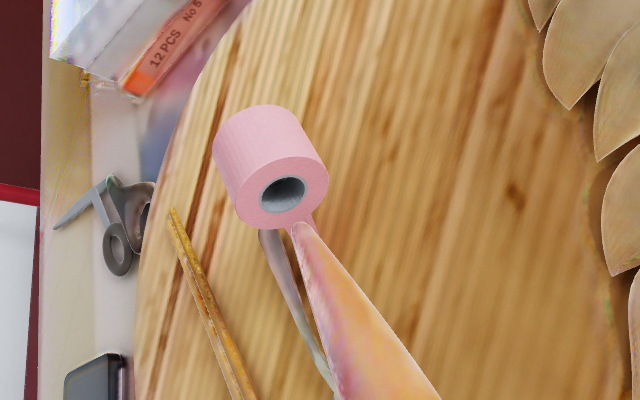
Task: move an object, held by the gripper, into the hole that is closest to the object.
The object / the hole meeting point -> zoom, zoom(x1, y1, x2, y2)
zoom(230, 150, 400, 320)
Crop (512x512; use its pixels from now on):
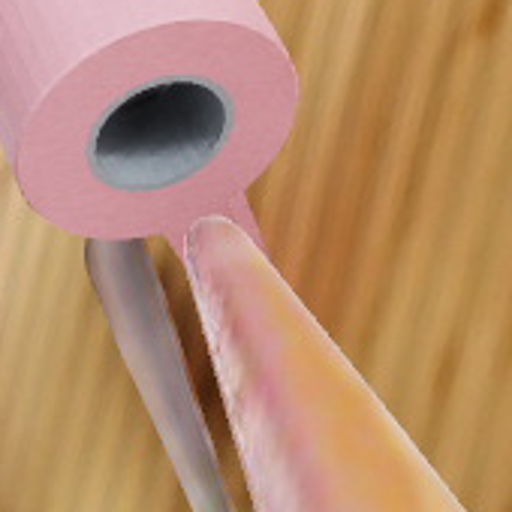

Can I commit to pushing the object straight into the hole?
No. Tilt the object's rear end 5 degrees further from the camera, pivoting on its leading end. Then slide it straight in.
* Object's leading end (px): (204,227)
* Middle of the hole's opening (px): (160,134)
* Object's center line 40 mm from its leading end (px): (347,509)
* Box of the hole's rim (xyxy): [95, 81, 224, 184]
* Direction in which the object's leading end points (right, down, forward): [-0.35, -0.62, 0.70]
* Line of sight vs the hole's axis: 48 degrees
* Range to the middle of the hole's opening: 22.1 cm
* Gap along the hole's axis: 15 mm
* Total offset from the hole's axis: 1 mm
